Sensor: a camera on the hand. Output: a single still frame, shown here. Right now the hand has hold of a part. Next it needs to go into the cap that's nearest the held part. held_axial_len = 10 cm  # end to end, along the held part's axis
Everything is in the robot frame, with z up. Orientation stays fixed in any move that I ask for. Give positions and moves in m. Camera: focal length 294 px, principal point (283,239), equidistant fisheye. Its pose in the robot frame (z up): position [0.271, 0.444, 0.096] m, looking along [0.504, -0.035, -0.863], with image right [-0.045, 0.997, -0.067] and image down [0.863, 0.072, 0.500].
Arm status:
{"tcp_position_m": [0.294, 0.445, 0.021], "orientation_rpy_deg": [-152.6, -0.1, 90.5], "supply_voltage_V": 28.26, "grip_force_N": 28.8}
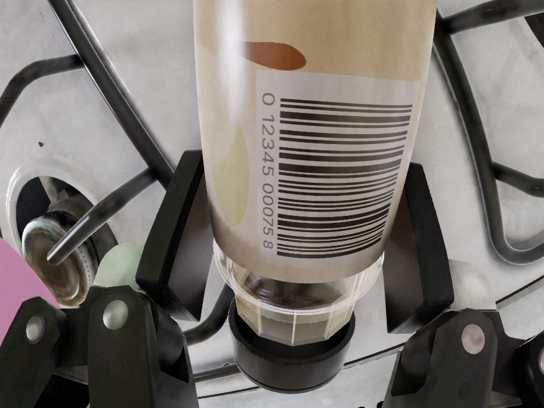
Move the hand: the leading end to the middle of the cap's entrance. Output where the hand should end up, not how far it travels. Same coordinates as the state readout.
[0.304, 0.445, 0.019]

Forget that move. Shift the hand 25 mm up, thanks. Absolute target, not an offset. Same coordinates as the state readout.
[0.294, 0.445, 0.046]
